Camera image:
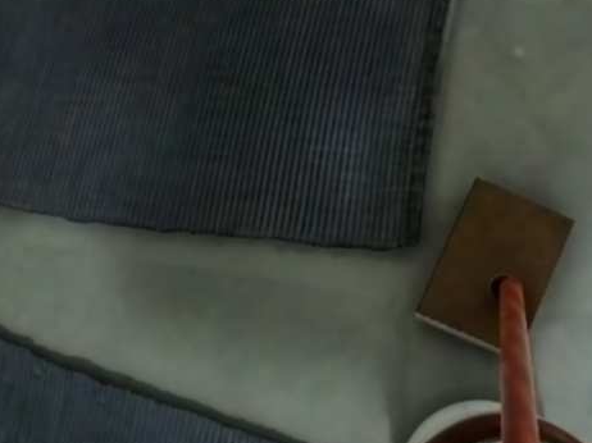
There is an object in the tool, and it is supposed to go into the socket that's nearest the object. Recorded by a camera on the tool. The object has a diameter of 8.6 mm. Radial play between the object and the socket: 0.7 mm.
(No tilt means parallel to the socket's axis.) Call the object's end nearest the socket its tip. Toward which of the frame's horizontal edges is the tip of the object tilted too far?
Toward the top edge
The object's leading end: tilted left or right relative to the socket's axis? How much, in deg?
right, 6°
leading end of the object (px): (510,288)
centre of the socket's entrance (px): (503,287)
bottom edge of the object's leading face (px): (510,298)
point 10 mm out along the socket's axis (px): (506,284)
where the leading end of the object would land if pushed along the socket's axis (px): (510,288)
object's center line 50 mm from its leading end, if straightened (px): (531,268)
